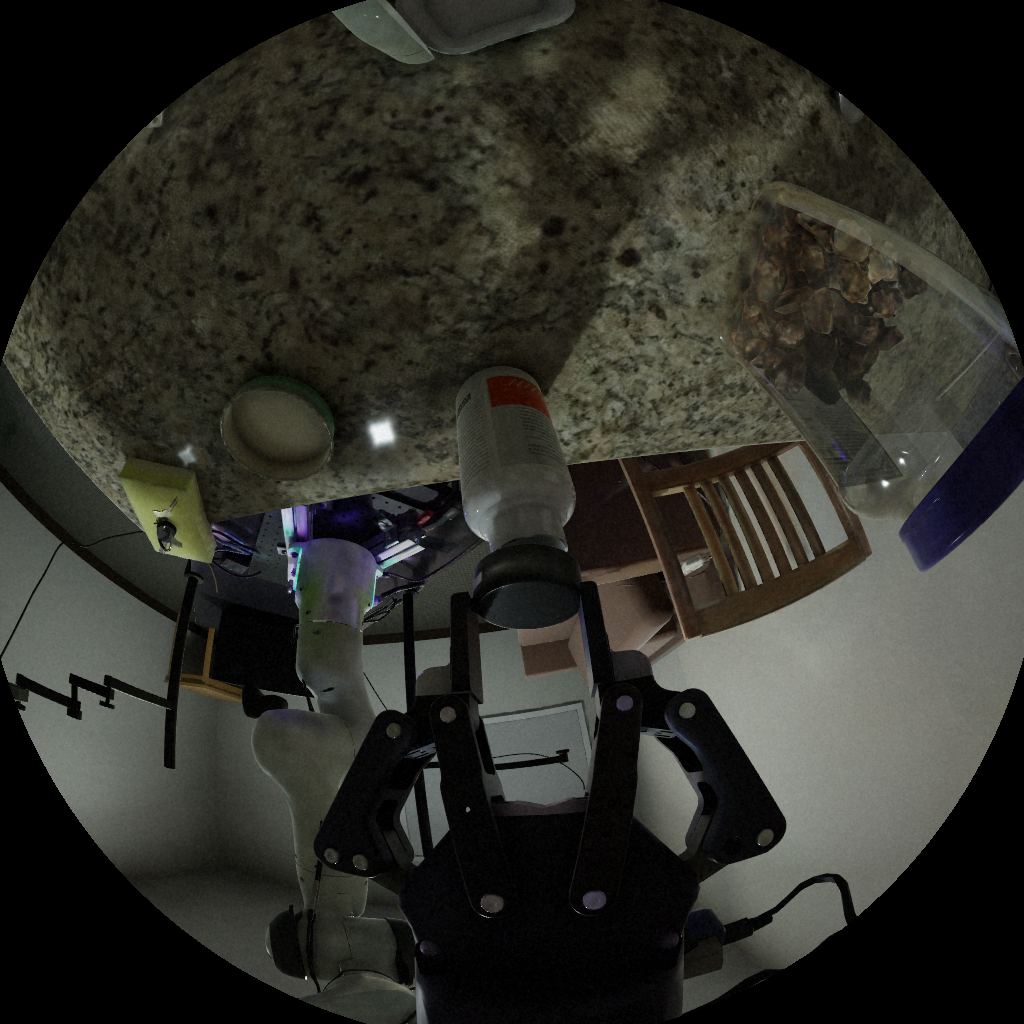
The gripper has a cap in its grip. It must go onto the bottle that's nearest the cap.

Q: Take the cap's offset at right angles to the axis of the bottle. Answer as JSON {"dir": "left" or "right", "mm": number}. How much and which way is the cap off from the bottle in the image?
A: {"dir": "left", "mm": 2.5}
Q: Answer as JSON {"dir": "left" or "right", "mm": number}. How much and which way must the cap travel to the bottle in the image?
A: {"dir": "right", "mm": 2.5}
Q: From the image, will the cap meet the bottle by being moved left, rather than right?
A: No
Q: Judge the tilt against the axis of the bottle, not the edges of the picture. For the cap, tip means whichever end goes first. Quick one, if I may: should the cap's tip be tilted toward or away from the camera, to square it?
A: Toward
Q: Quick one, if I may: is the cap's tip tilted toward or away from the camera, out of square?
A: Away
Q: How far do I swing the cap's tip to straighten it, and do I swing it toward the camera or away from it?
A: 8.2°, toward the camera
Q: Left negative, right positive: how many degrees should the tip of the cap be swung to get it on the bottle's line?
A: -6.8°
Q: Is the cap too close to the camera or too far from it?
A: Too close
